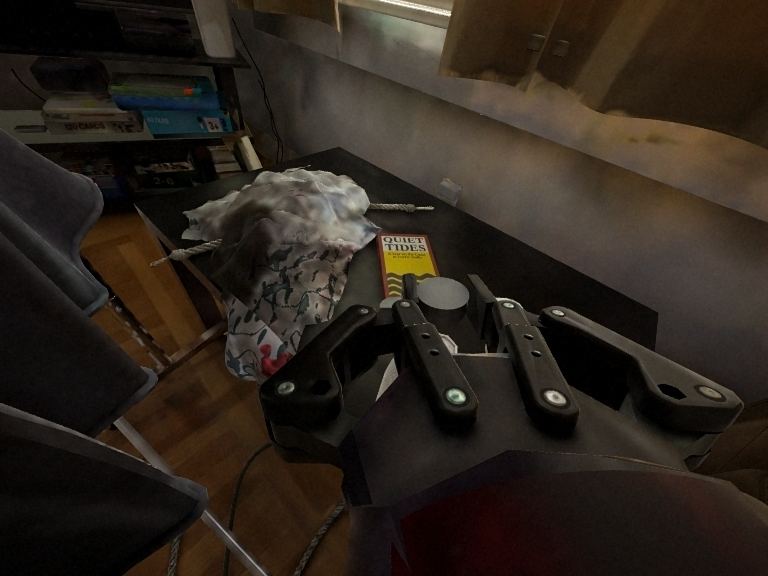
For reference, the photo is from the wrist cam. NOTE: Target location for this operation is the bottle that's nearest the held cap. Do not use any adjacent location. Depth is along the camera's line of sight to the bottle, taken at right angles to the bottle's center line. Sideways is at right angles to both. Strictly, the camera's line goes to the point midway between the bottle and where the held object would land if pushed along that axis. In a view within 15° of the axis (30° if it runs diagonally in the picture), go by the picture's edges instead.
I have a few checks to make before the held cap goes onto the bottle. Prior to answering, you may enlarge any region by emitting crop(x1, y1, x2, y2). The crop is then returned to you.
crop(350, 240, 480, 370)
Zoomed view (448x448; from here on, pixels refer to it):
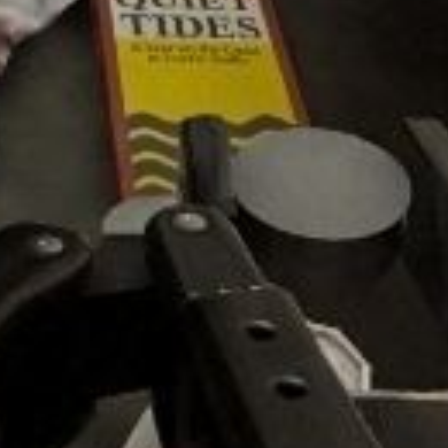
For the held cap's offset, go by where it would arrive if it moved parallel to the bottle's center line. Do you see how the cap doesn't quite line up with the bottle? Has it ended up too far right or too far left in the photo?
It's ended up too far left.
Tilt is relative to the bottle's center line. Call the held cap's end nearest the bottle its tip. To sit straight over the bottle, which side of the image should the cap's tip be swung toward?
Left
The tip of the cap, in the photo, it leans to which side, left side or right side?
right
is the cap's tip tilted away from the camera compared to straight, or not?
no
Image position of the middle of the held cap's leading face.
(310, 234)
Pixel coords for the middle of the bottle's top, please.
(311, 371)
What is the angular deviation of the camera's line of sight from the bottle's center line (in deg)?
36°
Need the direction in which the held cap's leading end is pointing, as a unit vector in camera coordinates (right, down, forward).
[0.01, 0.79, 0.61]
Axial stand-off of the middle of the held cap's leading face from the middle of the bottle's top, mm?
32.6 mm
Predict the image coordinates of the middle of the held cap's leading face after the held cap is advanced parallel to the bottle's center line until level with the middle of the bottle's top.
(263, 335)
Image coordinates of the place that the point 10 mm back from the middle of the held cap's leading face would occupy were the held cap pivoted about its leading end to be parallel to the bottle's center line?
(327, 196)
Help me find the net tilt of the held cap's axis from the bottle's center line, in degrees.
13°
